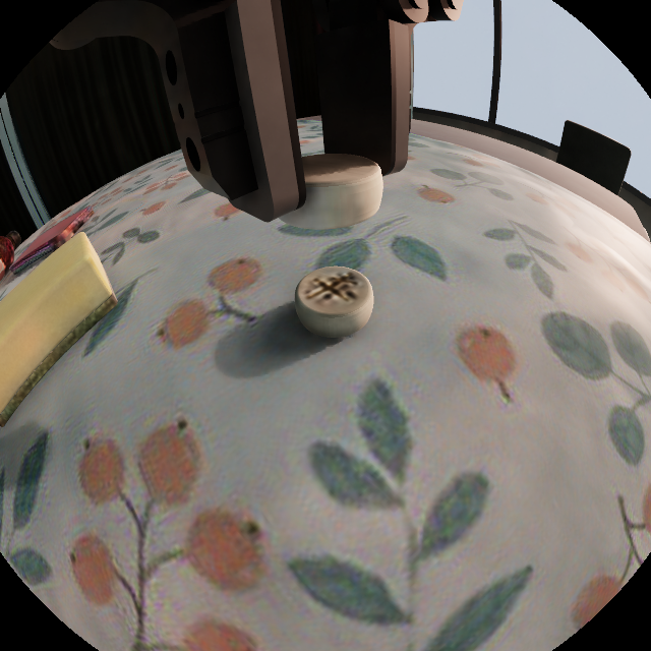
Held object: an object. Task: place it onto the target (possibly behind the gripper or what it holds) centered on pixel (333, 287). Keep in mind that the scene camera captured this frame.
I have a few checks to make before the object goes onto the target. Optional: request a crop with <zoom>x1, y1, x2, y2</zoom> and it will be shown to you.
<zoom>160, 80, 470, 390</zoom>
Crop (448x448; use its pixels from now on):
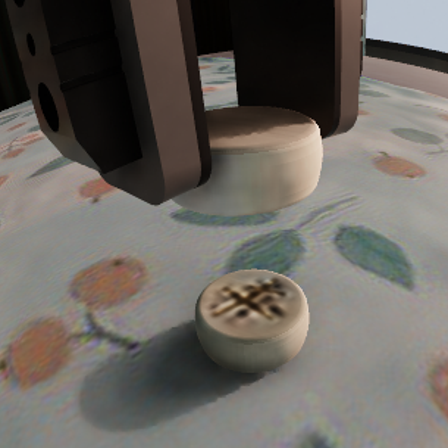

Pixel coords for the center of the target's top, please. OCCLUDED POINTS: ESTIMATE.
x=250, y=300

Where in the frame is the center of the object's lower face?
x=241, y=182

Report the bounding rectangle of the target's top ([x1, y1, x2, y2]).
[194, 267, 306, 341]

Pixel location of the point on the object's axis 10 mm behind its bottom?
x=237, y=123

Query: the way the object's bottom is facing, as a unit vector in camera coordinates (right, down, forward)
[0.07, 0.64, 0.76]

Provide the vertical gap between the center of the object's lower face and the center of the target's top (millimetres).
28.5

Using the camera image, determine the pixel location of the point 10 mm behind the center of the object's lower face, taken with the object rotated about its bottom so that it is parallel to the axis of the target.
x=237, y=123

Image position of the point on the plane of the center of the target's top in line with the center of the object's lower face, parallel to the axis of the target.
x=250, y=313

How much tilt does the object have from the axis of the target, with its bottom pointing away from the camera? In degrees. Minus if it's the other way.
1.0

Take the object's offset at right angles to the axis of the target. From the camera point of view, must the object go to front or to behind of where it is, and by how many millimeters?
To behind, 3.9 mm
